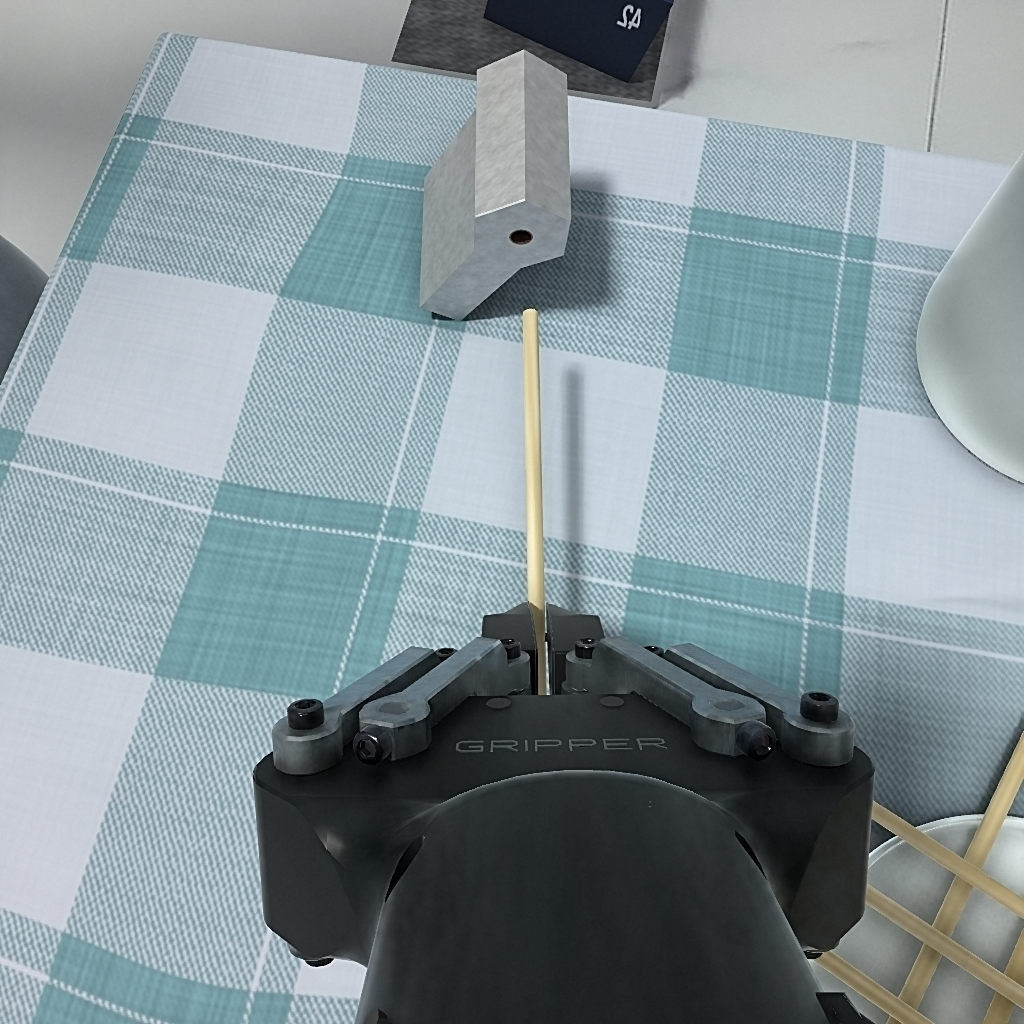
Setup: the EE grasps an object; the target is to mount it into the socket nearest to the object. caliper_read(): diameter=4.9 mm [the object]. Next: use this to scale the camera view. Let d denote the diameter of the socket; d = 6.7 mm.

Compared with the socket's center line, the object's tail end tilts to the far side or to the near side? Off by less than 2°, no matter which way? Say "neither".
Far side
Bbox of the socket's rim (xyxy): [510, 230, 531, 243]

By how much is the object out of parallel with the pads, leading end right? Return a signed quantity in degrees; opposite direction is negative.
0
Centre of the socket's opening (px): (521, 237)
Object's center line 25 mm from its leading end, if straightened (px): (531, 381)
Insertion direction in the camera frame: [0.00, -0.95, 0.31]
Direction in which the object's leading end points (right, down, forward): [-0.01, -0.97, 0.23]
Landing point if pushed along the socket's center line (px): (529, 245)

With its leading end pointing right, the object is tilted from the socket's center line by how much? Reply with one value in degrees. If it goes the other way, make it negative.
-1
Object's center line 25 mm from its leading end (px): (531, 384)
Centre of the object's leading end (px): (530, 311)

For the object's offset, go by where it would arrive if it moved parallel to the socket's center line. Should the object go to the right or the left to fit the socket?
It should go to the left.

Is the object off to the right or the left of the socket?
It's off to the right.

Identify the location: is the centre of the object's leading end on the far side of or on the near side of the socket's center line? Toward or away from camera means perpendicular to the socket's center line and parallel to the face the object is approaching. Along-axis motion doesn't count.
Far side

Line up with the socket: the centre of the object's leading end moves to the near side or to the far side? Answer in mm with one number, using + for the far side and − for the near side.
-4.6
